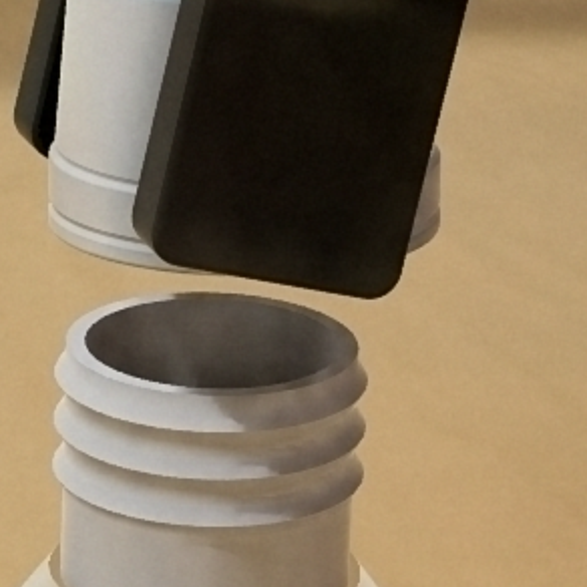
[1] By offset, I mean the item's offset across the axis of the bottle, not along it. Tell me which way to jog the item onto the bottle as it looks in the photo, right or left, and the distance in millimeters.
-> Left, 2 millimeters
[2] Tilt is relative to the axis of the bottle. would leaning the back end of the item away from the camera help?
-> no
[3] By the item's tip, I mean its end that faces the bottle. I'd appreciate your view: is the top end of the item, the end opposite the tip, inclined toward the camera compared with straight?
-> No
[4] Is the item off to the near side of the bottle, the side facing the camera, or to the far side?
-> near
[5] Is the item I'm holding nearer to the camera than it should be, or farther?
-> It's nearer than it should be.
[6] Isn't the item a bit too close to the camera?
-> Yes
